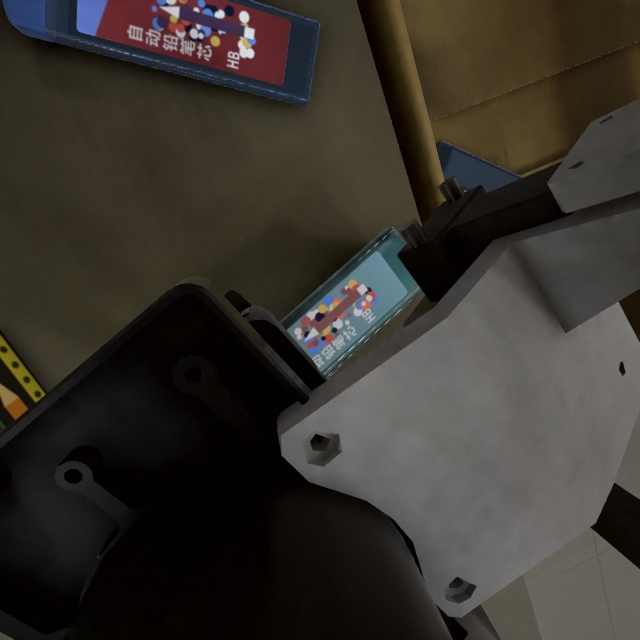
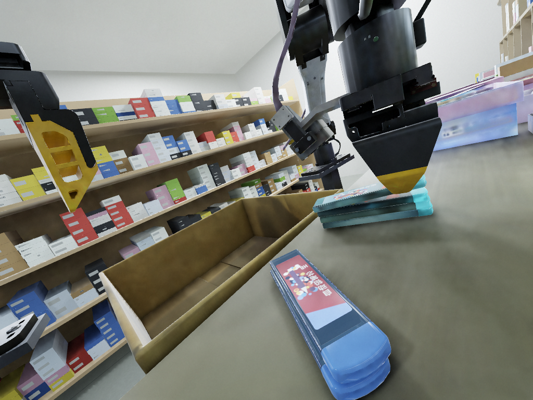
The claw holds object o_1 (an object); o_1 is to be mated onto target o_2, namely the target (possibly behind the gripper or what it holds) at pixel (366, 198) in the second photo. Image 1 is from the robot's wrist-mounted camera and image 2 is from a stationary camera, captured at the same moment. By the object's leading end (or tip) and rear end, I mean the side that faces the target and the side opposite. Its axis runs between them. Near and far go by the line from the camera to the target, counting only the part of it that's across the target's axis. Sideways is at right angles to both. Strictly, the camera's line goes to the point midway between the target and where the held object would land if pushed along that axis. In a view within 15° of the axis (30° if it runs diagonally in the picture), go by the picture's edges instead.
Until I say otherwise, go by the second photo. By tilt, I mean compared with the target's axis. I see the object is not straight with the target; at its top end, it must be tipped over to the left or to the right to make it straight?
It must be tipped to the right.

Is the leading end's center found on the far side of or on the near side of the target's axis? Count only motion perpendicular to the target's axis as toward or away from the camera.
near side

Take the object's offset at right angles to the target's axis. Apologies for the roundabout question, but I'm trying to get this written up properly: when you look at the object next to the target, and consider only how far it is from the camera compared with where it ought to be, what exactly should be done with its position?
Move it farther from the camera

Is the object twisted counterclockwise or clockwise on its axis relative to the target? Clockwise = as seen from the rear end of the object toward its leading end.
clockwise
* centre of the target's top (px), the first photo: x=320, y=346
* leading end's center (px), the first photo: x=312, y=336
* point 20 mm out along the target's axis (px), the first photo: x=329, y=360
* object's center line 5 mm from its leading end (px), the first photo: x=315, y=338
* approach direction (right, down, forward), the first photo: [-0.19, -0.22, 0.96]
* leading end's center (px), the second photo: x=364, y=196
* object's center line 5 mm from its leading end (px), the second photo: x=363, y=192
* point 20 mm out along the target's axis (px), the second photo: x=362, y=182
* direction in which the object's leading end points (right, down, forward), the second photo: [0.40, 0.90, 0.19]
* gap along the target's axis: 6 mm
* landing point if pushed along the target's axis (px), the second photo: x=365, y=201
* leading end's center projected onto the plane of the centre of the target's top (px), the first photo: x=310, y=333

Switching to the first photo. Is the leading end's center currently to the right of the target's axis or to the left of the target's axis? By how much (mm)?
5 mm left

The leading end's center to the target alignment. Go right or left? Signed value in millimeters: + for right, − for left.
5
